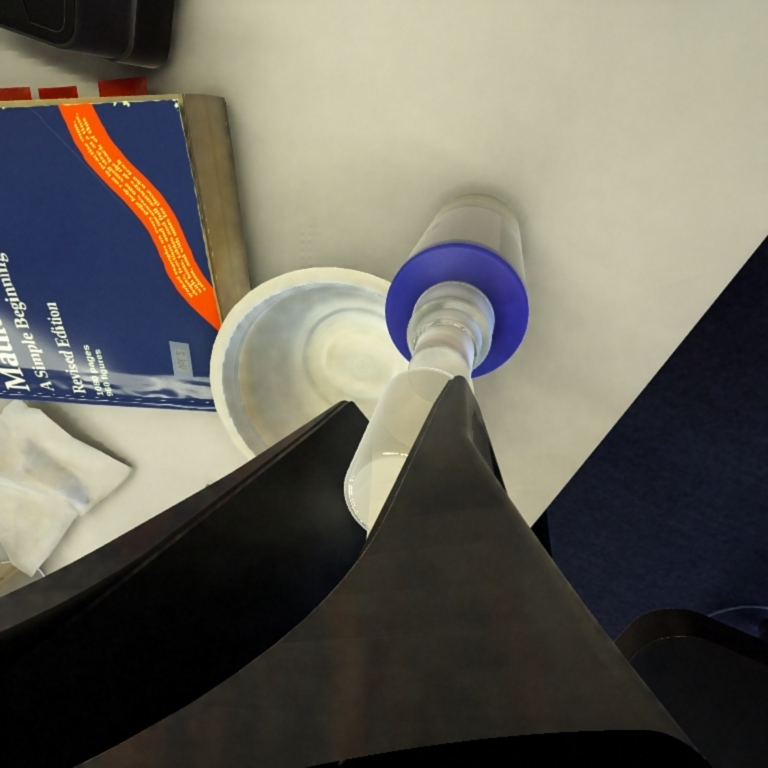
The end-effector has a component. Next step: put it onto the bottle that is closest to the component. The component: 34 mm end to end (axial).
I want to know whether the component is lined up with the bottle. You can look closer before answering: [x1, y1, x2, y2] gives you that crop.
[360, 280, 540, 460]
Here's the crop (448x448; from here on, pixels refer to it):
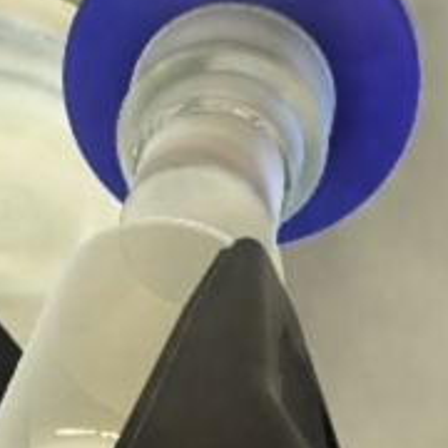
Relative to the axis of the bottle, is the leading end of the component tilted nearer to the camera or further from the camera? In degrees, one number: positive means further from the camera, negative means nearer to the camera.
-0.3
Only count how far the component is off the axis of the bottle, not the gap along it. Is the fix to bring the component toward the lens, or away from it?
Away from the lens, 2 mm.
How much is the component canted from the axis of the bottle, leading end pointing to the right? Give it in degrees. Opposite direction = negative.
+0.5
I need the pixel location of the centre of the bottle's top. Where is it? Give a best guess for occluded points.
[194, 240]
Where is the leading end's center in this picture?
[165, 324]
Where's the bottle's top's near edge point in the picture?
[213, 168]
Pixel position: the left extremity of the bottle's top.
[117, 220]
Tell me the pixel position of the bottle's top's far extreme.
[177, 308]
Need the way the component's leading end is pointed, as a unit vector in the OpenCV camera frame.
[0.21, -0.43, 0.88]
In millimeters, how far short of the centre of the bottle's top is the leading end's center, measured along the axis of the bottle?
23 mm
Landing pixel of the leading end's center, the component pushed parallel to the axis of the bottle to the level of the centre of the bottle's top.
[192, 223]
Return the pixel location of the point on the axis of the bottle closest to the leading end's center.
[168, 344]
